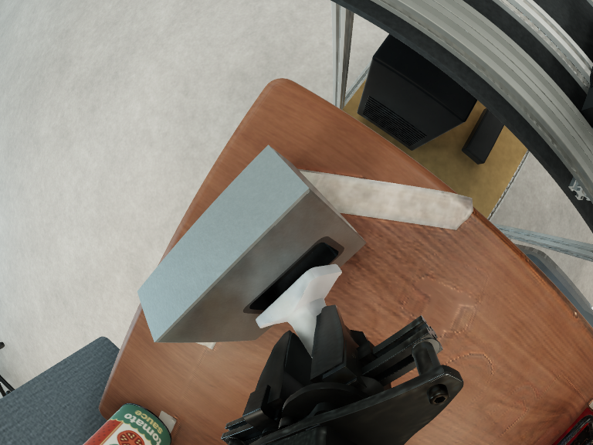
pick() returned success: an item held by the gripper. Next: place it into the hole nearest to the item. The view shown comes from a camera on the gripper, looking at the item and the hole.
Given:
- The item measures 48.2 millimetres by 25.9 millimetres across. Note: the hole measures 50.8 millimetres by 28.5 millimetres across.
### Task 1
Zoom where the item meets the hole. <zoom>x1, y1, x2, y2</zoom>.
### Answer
<zoom>190, 170, 390, 370</zoom>
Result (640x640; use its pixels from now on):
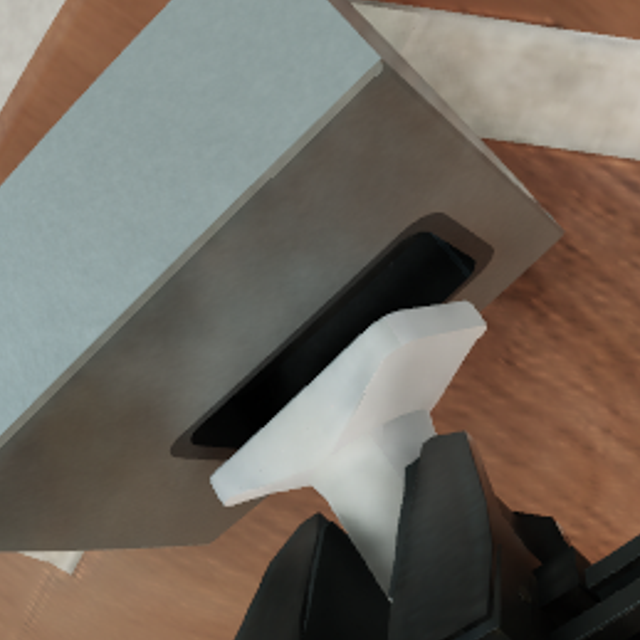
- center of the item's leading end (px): (336, 394)
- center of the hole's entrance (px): (337, 352)
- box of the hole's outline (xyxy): [179, 224, 483, 451]
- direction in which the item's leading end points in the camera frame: [-0.51, -0.74, 0.44]
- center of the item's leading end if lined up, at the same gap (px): (356, 379)
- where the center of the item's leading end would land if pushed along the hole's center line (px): (317, 367)

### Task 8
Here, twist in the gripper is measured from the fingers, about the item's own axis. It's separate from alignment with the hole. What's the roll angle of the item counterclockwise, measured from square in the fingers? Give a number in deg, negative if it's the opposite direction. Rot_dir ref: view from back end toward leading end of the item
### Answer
12

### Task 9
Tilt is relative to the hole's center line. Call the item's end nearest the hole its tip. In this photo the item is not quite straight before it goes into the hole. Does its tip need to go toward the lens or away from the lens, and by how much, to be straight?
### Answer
Away from the lens, 6°

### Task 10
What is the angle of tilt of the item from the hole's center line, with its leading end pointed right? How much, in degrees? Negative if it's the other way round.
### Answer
3

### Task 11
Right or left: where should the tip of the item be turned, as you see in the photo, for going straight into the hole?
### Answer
left

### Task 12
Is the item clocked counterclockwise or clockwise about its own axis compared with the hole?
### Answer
counterclockwise

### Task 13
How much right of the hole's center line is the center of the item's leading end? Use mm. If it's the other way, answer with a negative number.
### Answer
-4.0
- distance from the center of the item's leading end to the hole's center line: 4.0 mm
